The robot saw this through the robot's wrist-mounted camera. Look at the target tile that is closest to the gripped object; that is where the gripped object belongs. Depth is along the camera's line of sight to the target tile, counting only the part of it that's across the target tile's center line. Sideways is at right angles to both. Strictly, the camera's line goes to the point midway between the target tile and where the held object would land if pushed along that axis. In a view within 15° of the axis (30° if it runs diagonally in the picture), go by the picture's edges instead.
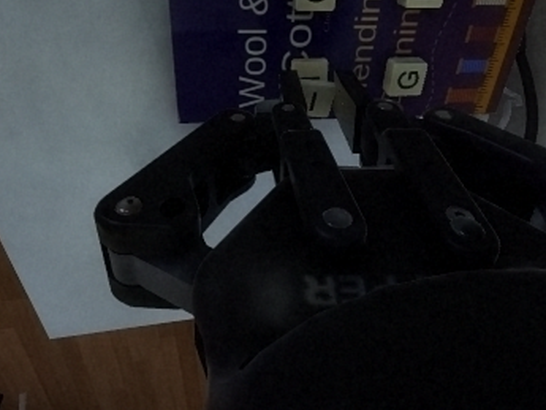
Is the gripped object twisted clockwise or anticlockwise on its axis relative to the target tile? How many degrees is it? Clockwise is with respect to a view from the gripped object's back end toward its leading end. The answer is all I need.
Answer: clockwise, 7 deg

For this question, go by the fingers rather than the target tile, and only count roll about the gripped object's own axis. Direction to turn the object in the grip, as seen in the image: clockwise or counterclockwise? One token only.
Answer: counterclockwise

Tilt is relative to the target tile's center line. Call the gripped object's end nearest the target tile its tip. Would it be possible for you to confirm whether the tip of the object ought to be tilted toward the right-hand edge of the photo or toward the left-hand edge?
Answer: It ought to be tilted toward the left-hand edge.

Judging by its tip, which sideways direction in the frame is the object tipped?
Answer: Right

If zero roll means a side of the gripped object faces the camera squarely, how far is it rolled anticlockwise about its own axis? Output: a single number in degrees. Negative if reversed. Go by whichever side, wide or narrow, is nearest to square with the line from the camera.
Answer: -22
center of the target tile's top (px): (309, 78)
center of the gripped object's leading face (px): (311, 96)
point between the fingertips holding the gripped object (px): (313, 89)
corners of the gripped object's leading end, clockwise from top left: (295, 78), (335, 81), (326, 113), (289, 109)
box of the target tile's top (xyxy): [291, 60, 329, 95]
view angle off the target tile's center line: 28 deg
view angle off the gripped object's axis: 37 deg
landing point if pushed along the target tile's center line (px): (304, 81)
